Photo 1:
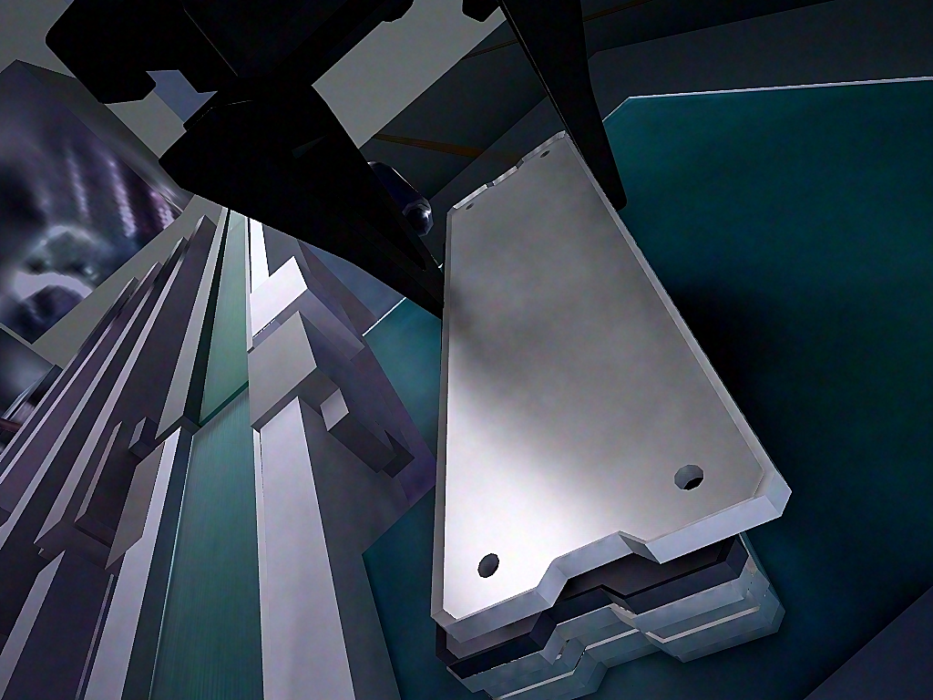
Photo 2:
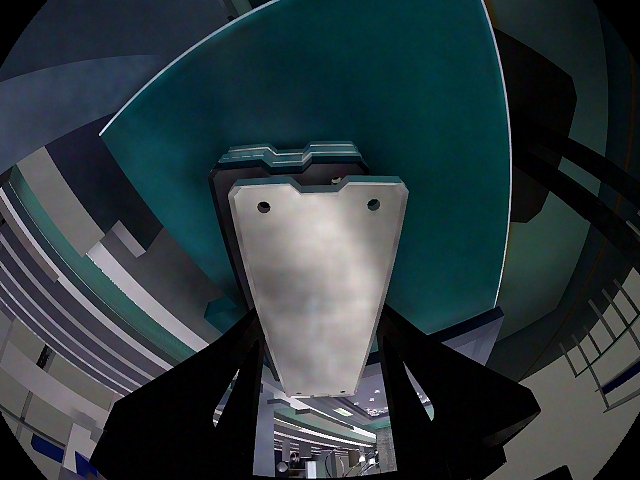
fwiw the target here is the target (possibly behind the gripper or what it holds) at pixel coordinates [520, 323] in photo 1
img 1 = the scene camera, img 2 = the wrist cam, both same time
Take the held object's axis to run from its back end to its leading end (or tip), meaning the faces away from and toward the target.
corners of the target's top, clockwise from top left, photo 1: [443, 244], [556, 168], [750, 559], [436, 677]
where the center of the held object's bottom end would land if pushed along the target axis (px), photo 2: [319, 324]
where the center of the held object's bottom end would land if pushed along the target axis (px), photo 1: [551, 310]

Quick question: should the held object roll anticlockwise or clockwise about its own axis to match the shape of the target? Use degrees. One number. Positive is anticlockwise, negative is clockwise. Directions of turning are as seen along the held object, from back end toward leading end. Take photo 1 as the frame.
0

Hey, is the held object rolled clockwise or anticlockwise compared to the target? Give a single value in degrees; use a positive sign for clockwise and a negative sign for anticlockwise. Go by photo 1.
0

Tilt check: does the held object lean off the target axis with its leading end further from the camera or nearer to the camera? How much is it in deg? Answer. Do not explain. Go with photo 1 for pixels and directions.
1° nearer
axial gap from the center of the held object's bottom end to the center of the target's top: 8.6 mm

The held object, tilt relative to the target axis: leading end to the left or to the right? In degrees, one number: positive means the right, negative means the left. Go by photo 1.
0
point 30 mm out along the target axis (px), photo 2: [301, 377]
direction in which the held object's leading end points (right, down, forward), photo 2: [-0.04, -0.59, 0.81]
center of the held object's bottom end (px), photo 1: [534, 286]

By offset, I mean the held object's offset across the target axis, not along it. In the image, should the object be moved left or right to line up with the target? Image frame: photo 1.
Left

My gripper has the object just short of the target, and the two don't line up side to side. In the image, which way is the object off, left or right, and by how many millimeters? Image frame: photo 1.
Right, 8.6 mm
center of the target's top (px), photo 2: [301, 323]

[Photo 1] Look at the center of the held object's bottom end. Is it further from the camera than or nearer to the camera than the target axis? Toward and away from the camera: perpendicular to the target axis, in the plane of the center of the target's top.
nearer

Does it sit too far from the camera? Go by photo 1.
No.
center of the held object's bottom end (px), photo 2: [320, 338]
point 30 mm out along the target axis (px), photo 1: [454, 238]

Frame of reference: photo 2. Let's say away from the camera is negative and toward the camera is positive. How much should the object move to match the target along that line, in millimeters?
+2.1 mm

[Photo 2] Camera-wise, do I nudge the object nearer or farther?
nearer
